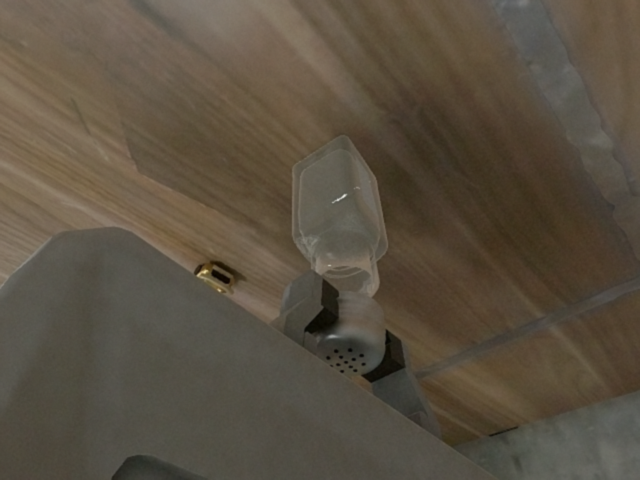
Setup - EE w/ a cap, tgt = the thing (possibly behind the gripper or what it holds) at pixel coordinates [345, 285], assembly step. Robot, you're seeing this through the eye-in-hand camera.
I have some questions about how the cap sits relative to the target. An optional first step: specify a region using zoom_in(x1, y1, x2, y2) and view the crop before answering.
zoom_in(260, 190, 450, 380)
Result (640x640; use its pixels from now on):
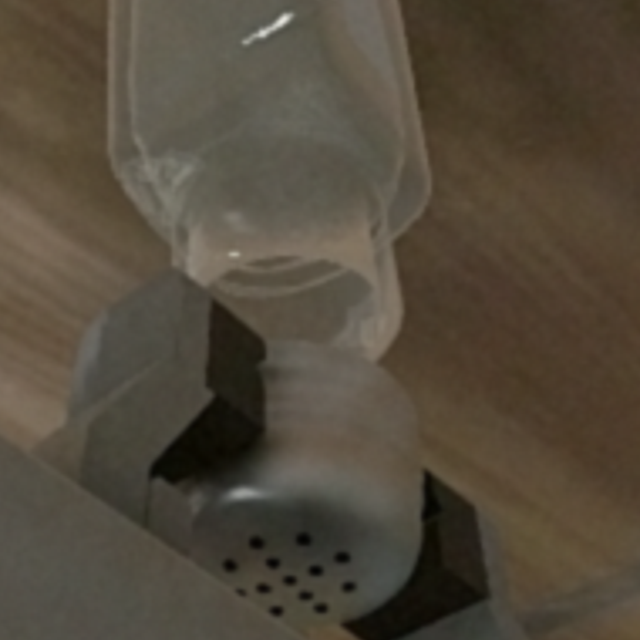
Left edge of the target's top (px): [170, 331]
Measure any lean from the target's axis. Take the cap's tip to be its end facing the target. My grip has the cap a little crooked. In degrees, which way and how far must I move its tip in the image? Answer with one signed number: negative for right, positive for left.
4°
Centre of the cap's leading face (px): [291, 431]
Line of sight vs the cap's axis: 49°
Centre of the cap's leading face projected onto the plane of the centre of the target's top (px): [286, 375]
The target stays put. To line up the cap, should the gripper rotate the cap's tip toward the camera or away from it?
Rotate the tip 6° toward the camera.
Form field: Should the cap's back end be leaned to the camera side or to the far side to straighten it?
The back end should be leaned 6° to the far side.
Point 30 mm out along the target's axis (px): [306, 526]
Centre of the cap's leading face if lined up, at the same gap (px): [292, 377]
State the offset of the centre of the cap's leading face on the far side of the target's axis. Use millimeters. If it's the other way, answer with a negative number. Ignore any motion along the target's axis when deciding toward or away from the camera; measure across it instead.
11
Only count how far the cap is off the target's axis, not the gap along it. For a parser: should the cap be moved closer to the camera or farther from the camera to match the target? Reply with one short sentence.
It should be moved closer to the camera.
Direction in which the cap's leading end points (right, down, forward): [0.07, -0.60, 0.80]
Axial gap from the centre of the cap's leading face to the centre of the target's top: 9 mm
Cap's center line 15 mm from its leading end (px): [290, 526]
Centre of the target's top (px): [287, 322]
